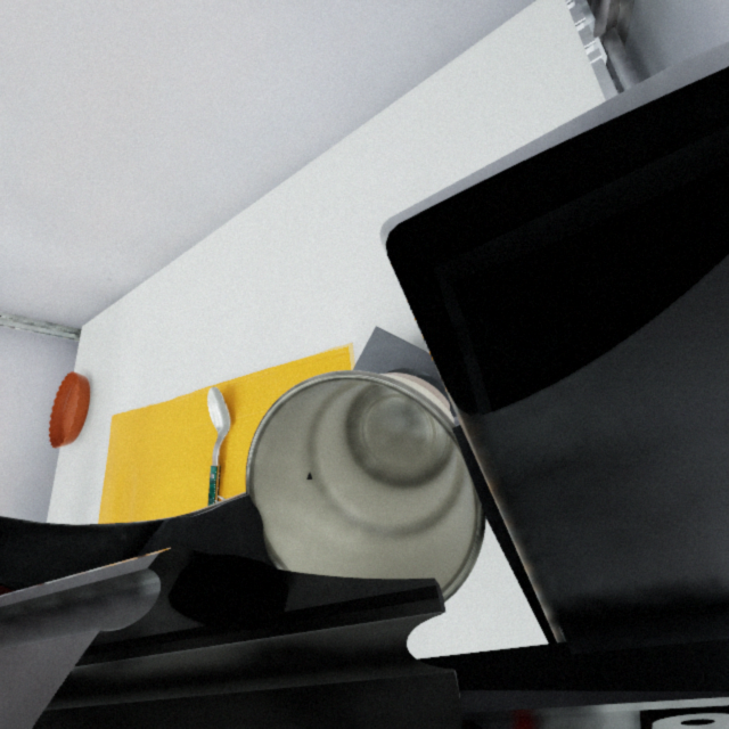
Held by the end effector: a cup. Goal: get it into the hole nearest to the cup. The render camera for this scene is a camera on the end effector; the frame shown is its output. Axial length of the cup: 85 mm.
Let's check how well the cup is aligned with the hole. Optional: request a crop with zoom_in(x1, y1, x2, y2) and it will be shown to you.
zoom_in(230, 260, 580, 610)
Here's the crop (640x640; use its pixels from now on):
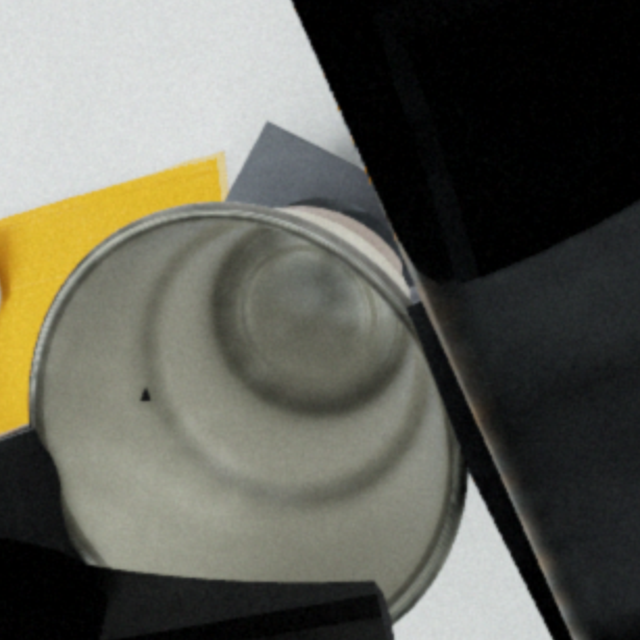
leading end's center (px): (306, 312)
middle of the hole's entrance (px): (314, 293)
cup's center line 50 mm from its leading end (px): (269, 364)
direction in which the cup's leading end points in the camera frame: [0.28, -0.02, 0.96]
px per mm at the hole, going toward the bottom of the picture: 2.7
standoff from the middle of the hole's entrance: 23.4 mm
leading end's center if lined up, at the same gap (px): (285, 292)
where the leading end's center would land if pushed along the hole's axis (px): (333, 311)
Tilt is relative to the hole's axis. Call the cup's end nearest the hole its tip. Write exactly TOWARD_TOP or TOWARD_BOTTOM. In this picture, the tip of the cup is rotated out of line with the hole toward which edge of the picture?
TOWARD_TOP
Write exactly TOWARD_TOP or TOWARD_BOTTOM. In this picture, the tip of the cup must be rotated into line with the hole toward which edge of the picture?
TOWARD_BOTTOM
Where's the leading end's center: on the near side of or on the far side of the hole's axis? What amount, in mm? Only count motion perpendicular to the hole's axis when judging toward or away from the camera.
near side, 7.3 mm
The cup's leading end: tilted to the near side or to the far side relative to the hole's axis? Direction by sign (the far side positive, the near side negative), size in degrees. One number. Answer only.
14
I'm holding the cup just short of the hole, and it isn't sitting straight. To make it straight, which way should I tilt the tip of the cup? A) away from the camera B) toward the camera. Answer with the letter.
B
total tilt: 19°
